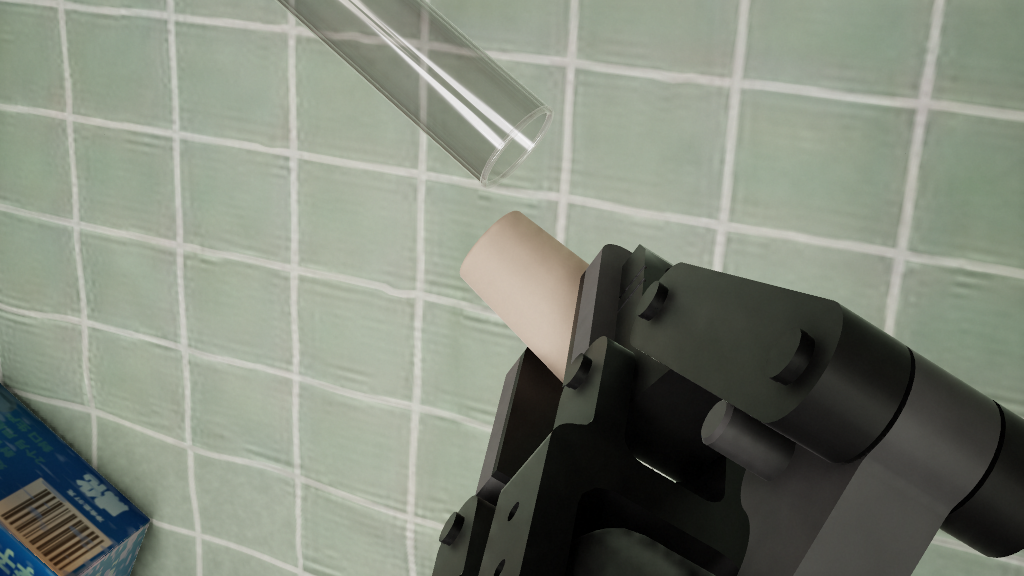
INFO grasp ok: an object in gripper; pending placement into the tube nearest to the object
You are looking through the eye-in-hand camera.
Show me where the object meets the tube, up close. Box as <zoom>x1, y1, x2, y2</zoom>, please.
<zoom>240, 0, 680, 440</zoom>
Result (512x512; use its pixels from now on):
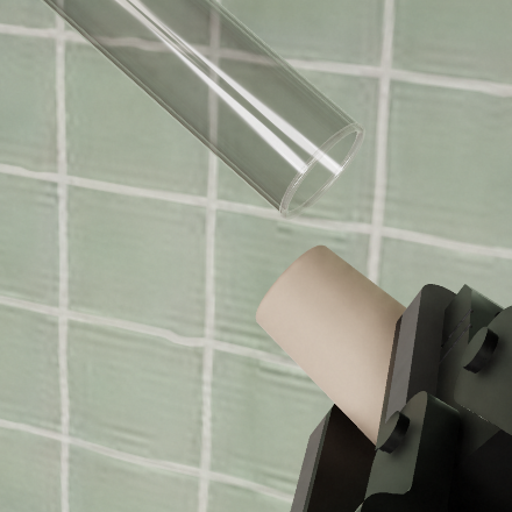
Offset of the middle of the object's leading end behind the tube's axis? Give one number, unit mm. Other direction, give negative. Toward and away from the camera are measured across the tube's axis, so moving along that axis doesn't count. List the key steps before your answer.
Leading end at (288, 282), tube at (325, 174)
Gap along the axis ≈ 10.8 mm
Pushed straight in, it lands at (237, 235)
Its miss has a component of 26.0 px toward the viewer
Scale that way ≈ 1.59 px/mm
Offset = 26.0 / 1.59 = 16.4 mm
Answer: -16.4
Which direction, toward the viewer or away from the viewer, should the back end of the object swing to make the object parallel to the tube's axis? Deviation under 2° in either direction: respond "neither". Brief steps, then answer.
If it were straight, the object would be seen about 78° from end-on
It's seen about 77° from end-on
Its back end leans 78 - 77 = 1° toward the viewer, so its leading end points away from the viewer
Answer: neither
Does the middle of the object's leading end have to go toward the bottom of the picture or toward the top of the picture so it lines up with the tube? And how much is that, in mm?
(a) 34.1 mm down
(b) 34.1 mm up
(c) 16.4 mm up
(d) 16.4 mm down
c
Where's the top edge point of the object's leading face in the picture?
(323, 243)
